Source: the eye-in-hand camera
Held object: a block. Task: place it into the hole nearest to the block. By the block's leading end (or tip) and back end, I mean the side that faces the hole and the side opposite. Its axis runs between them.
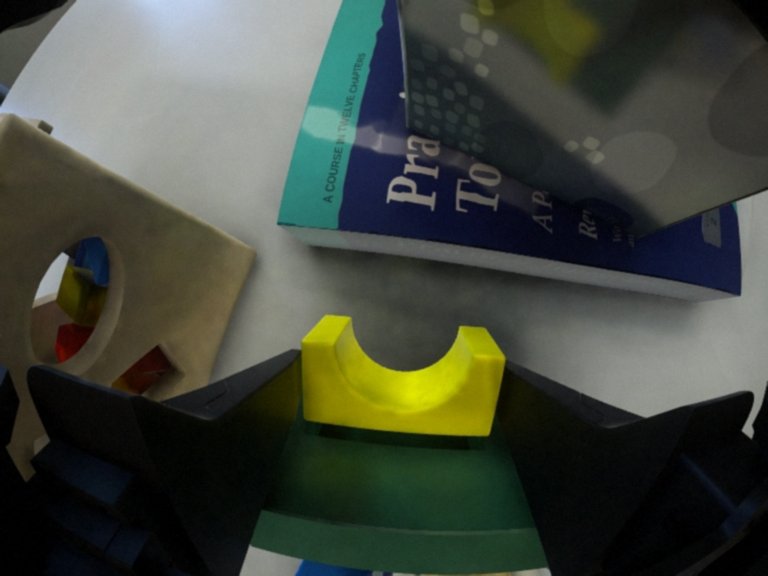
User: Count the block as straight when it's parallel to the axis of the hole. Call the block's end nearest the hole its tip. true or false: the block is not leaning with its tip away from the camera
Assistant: true
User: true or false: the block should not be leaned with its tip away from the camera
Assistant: false
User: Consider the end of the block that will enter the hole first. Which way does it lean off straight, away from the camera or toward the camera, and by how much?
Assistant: Toward the camera, 7°
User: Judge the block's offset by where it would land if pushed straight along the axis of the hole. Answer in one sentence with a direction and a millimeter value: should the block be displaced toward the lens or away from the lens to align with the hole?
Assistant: It should be displaced 3 mm away from the lens.
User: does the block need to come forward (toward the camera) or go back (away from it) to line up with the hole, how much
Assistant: back, 3 mm
